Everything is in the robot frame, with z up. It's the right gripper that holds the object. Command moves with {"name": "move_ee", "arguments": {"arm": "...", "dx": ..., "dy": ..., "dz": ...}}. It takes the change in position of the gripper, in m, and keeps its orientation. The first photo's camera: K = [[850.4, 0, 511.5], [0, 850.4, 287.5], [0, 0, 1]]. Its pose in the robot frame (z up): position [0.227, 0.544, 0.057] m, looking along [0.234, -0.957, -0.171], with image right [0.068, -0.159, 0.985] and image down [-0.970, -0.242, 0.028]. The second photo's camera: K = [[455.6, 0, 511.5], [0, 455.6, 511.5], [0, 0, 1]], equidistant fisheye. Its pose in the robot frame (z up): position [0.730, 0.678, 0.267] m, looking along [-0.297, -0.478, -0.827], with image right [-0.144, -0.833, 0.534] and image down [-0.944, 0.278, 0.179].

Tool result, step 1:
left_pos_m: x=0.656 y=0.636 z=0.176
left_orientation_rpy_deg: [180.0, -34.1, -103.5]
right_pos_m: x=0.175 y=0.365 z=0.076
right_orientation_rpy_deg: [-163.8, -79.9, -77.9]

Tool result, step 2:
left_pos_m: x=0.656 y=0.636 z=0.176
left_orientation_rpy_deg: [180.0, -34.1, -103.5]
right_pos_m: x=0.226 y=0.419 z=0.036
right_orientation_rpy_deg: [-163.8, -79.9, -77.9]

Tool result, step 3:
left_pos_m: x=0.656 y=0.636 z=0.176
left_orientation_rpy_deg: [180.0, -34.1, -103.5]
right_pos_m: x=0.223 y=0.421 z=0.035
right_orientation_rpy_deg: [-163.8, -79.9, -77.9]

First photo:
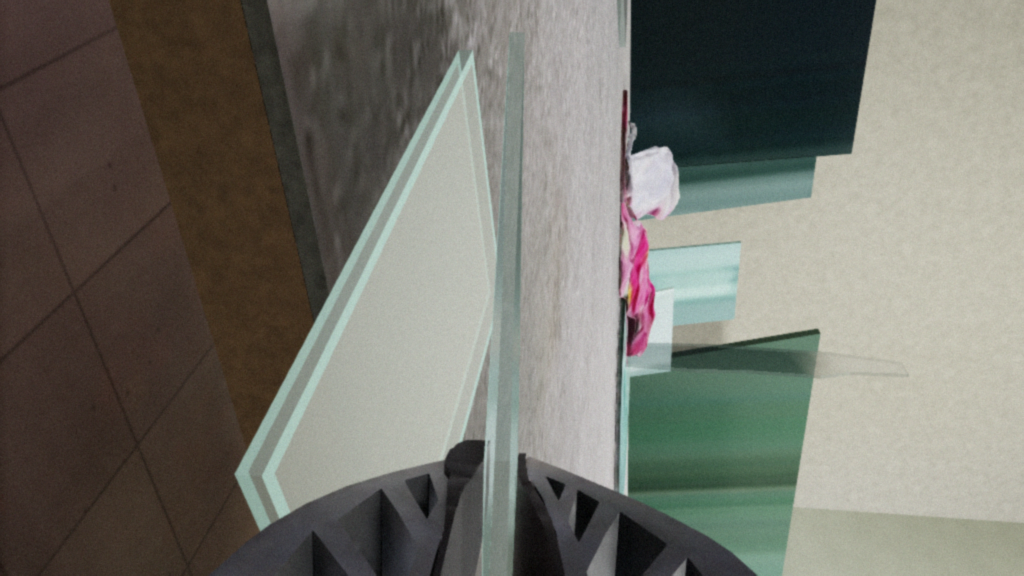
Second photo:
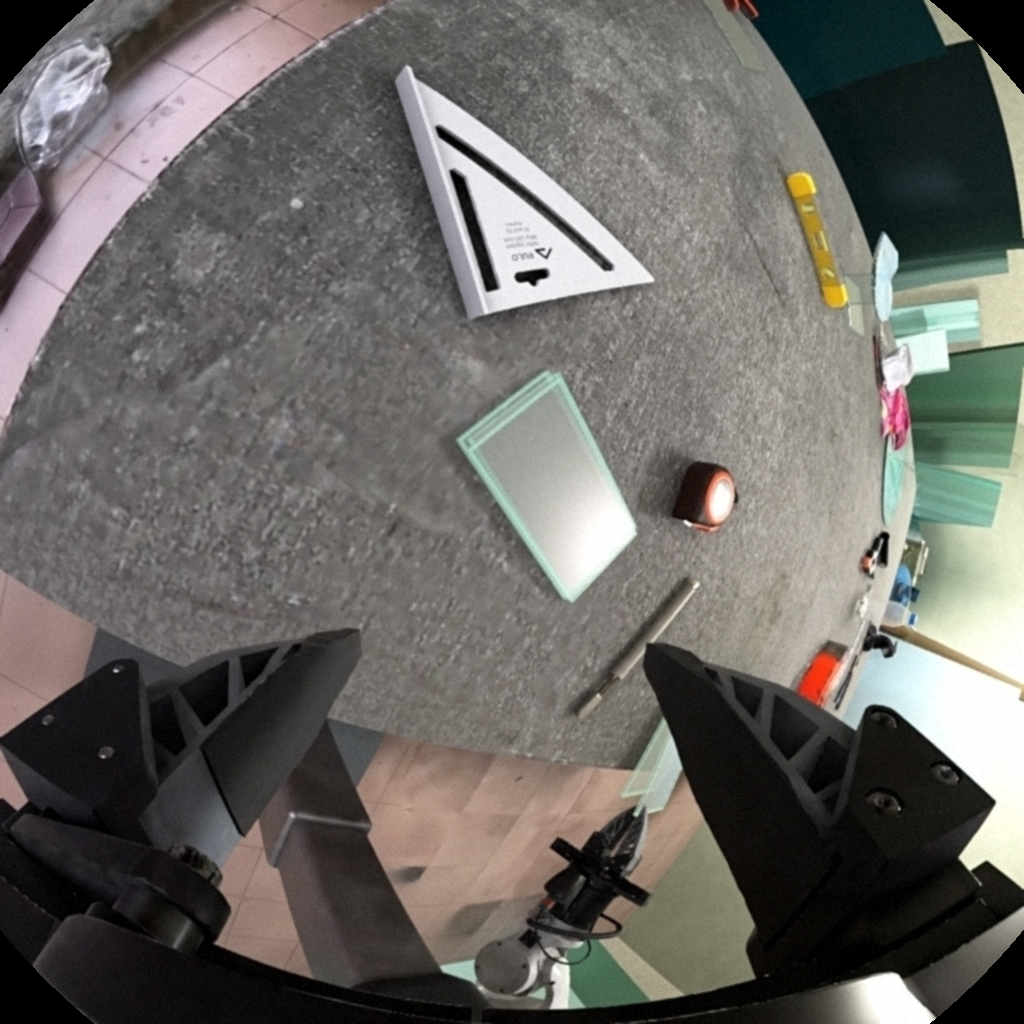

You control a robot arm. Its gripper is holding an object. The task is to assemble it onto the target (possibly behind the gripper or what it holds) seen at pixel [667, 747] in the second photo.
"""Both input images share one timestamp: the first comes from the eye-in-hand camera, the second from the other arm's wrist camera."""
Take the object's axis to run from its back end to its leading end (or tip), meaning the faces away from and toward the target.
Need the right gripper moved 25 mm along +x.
{"name": "move_ee", "arguments": {"arm": "right", "dx": 0.025, "dy": 0.000, "dz": 0.000}}
